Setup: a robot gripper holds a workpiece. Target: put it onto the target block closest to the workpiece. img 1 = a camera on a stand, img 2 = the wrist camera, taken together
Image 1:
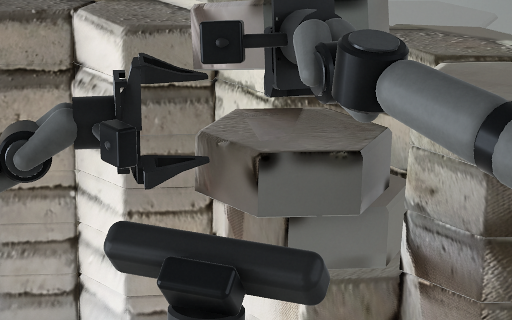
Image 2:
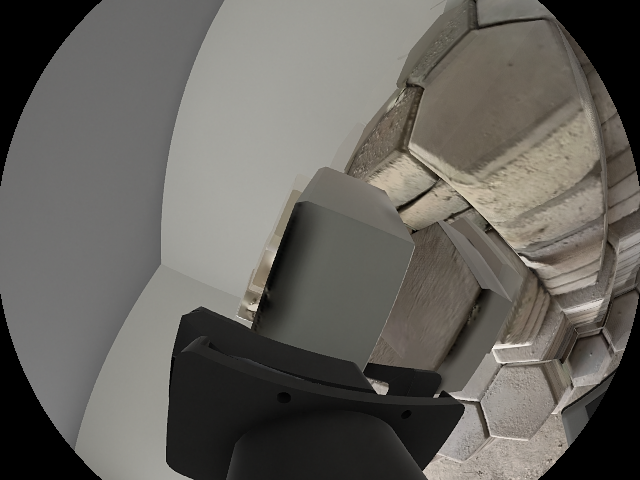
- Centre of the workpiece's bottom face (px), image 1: (293, 64)
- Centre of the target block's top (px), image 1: (295, 128)
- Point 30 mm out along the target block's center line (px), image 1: (296, 103)
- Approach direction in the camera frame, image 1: [-0.03, 0.96, 0.28]
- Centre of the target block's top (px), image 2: (401, 304)
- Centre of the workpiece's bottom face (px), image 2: (349, 296)
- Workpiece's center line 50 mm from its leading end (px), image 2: (301, 280)
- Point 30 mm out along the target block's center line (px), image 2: (382, 297)
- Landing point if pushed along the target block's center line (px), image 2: (404, 313)
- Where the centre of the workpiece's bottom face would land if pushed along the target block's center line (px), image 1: (290, 131)

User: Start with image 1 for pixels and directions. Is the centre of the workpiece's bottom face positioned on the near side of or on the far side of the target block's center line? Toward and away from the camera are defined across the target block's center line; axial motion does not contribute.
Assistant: Near side

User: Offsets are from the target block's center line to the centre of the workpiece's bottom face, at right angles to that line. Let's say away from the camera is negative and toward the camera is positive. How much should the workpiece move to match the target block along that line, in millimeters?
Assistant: -14 mm

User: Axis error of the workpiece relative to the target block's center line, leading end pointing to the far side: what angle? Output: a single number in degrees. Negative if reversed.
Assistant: -11

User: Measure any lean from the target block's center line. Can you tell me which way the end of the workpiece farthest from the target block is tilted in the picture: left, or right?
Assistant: Left

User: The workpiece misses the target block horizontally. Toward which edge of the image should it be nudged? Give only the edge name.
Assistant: right

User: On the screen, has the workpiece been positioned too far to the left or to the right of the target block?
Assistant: It has been positioned too far to the left.

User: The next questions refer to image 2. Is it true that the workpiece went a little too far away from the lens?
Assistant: No

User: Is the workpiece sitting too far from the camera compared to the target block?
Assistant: No
